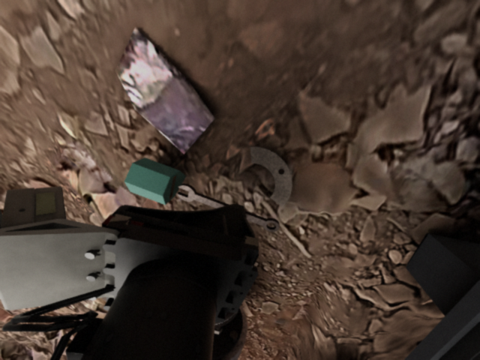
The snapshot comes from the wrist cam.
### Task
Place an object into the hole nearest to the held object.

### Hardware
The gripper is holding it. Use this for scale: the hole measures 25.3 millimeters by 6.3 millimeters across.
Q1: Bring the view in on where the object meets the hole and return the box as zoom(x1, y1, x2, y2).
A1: zoom(150, 140, 250, 240)
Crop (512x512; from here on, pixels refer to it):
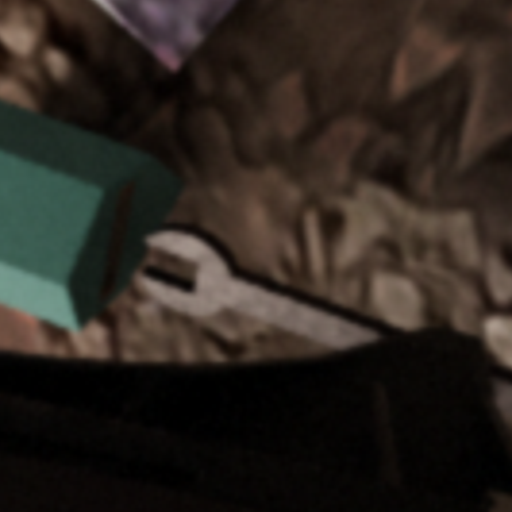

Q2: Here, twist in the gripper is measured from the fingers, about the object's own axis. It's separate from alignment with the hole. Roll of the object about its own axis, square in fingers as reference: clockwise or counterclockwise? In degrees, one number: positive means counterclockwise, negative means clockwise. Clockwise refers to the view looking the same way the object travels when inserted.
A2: 10

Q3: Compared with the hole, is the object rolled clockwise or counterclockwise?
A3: Counterclockwise

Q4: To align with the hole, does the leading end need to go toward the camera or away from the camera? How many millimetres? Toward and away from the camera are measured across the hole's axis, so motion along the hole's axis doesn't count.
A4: Can't tell exactly from this view: probably between 5.0 mm toward and 6.0 mm away. A closer look or another angle would help.

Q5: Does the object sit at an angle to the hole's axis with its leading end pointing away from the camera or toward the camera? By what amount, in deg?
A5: 0 degrees

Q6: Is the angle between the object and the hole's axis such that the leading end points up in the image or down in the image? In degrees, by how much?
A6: 0 degrees

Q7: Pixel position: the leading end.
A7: [145, 253]

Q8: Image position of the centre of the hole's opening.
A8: [116, 243]

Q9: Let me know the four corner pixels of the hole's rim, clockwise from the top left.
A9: [118, 200], [132, 189], [114, 283], [101, 296]

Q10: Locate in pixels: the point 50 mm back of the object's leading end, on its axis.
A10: [353, 332]

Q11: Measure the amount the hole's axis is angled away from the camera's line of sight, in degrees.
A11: 71 degrees

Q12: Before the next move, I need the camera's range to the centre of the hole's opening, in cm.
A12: 22.7 cm

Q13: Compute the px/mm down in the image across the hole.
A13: 4.5

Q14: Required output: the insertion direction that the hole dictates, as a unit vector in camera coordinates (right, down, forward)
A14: [-0.94, -0.35, 0.03]

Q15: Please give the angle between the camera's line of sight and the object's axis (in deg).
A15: 73 degrees

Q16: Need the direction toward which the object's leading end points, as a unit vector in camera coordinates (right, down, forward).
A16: [-0.94, -0.35, 0.02]

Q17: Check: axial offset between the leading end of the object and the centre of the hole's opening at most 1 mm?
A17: No

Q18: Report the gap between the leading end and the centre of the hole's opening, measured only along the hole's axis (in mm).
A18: 6.4 mm

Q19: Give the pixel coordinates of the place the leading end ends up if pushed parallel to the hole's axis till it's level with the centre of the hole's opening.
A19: [119, 243]

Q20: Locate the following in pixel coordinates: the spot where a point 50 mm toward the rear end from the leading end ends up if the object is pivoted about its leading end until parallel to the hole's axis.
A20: [353, 331]
